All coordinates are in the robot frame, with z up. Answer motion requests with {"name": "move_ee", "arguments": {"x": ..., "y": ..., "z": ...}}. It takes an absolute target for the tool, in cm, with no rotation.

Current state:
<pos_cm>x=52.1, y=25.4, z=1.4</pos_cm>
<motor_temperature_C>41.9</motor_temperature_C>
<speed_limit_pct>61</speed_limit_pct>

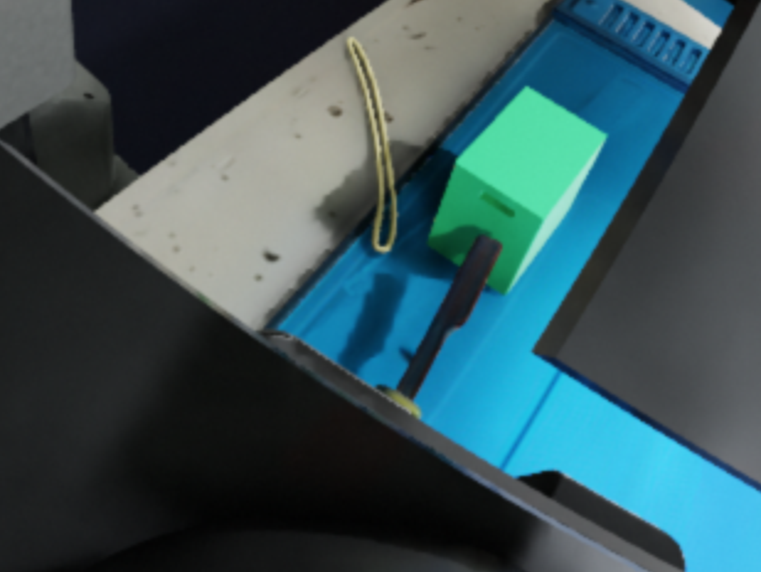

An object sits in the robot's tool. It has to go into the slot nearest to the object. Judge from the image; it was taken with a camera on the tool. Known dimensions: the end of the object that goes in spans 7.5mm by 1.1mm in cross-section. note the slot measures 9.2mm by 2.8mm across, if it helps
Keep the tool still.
{"name": "move_ee", "arguments": {"x": 52.1, "y": 25.4, "z": 1.4}}
